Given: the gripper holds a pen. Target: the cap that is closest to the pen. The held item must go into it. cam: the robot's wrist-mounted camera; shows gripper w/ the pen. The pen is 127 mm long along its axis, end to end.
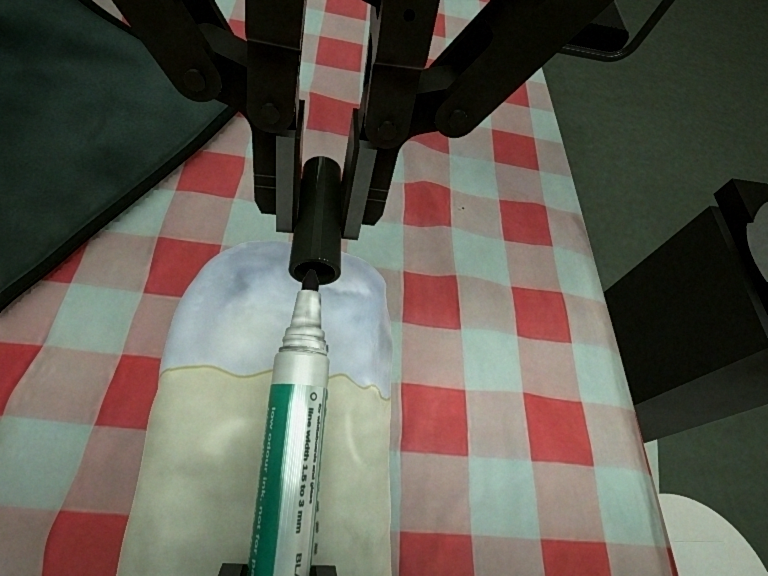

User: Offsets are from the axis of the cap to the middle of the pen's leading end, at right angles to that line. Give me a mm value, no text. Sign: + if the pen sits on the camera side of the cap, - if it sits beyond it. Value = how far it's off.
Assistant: 3.5
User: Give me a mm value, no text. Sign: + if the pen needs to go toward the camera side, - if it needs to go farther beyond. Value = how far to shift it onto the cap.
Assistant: -3.5
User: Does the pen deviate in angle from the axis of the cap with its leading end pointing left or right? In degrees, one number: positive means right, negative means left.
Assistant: 2
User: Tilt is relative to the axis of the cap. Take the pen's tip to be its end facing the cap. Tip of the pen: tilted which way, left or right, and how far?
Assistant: 2° to the right
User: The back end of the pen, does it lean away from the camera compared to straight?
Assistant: Yes
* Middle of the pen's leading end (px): (312, 269)
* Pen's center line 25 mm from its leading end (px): (303, 350)
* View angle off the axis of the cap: 59°
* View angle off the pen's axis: 70°
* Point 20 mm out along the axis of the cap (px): (310, 331)
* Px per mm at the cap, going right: 3.2
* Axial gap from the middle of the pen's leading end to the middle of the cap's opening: 1.1 mm
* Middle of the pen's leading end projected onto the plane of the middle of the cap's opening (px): (312, 266)
